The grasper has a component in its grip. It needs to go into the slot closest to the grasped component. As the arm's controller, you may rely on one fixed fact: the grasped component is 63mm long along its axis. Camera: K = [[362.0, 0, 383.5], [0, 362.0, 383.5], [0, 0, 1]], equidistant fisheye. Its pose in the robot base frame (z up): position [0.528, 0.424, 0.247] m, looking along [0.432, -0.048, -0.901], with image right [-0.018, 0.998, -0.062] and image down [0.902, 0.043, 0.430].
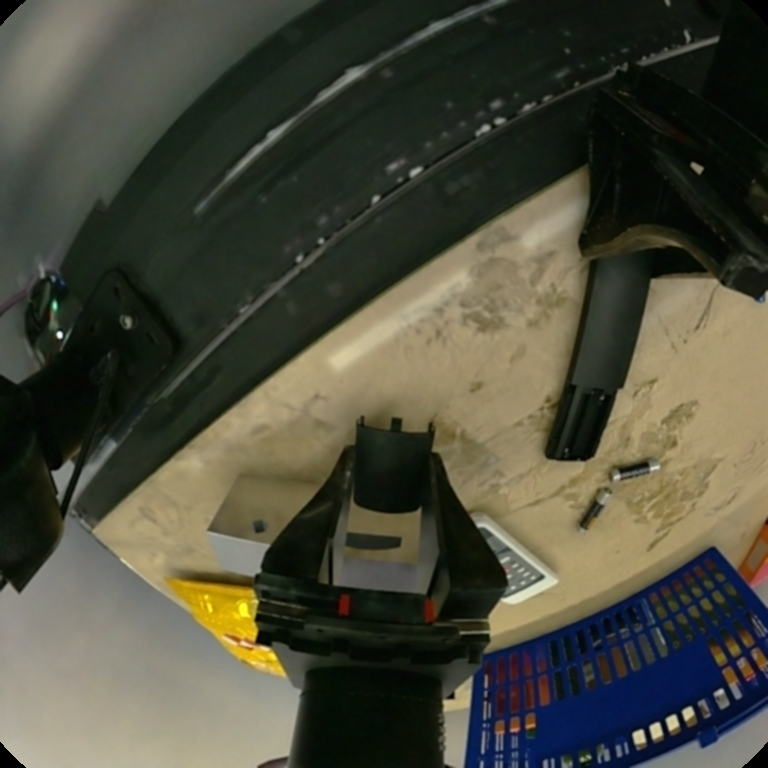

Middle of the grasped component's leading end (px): x=386, y=509
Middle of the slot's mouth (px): x=365, y=541
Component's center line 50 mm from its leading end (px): x=394, y=438
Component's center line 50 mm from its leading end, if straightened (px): x=392, y=437
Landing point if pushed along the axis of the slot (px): x=383, y=532
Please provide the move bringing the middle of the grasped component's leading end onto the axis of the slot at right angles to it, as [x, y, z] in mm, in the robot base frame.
[-0.4, -10.2, 8.3]
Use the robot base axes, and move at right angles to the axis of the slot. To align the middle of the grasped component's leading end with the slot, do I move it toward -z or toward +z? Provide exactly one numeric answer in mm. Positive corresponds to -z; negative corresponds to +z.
-8.3
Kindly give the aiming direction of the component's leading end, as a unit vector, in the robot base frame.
[1.00, -0.06, -0.02]
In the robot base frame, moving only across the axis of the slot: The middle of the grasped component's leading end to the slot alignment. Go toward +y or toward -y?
-y
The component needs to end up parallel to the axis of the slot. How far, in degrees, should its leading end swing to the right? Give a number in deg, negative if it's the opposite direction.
1
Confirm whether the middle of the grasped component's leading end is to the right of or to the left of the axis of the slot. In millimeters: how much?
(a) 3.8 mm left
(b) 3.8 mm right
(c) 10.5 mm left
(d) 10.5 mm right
d
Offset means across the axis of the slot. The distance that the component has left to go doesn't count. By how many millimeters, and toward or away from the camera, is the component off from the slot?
8.0 mm away from the camera.
